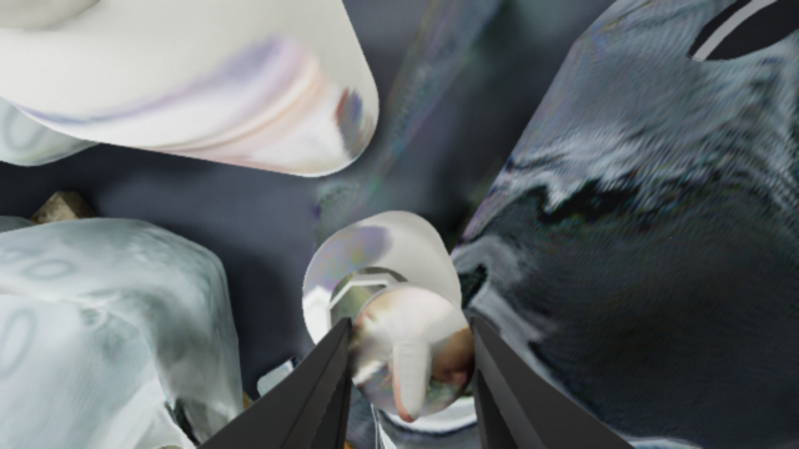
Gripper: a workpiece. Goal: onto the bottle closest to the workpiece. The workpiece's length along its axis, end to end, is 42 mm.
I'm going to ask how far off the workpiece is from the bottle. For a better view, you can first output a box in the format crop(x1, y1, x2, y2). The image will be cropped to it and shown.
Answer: crop(240, 159, 530, 449)
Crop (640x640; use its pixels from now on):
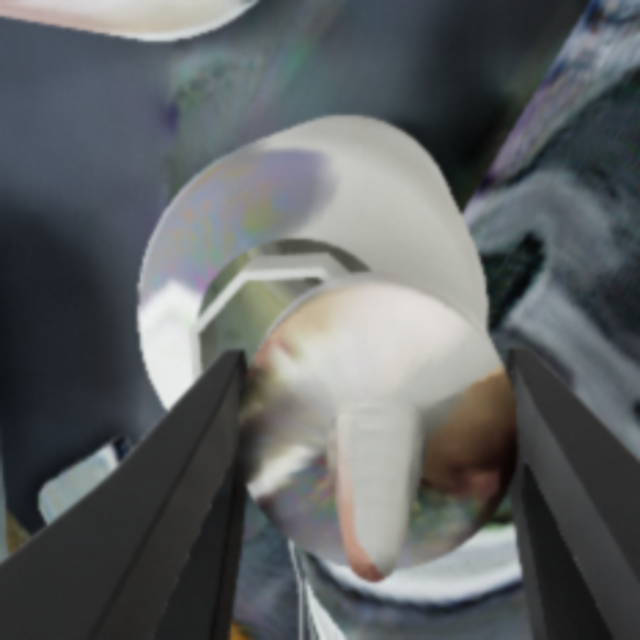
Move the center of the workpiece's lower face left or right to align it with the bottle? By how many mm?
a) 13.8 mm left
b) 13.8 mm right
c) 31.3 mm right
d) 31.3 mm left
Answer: a
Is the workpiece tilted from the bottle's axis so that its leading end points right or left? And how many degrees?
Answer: Left, 0.4 degrees
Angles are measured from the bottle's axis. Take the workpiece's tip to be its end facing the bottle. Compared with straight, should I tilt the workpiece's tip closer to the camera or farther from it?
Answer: Closer to the camera.
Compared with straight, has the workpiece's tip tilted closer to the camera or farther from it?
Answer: Farther from the camera.
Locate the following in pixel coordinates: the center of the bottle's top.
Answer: (288, 366)
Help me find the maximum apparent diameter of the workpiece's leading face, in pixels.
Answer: 254 px
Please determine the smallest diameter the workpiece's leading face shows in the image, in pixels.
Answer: 246 px
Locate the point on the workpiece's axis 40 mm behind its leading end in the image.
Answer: (372, 553)
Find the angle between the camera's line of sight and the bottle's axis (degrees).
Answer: 21.9 degrees
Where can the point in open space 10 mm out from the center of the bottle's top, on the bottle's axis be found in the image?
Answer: (278, 392)
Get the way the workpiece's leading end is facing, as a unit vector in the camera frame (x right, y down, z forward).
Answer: [0.04, -0.05, 1.00]
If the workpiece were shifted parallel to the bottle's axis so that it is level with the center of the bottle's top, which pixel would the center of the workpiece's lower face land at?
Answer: (377, 388)
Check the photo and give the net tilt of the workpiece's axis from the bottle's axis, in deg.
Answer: 1.8 degrees
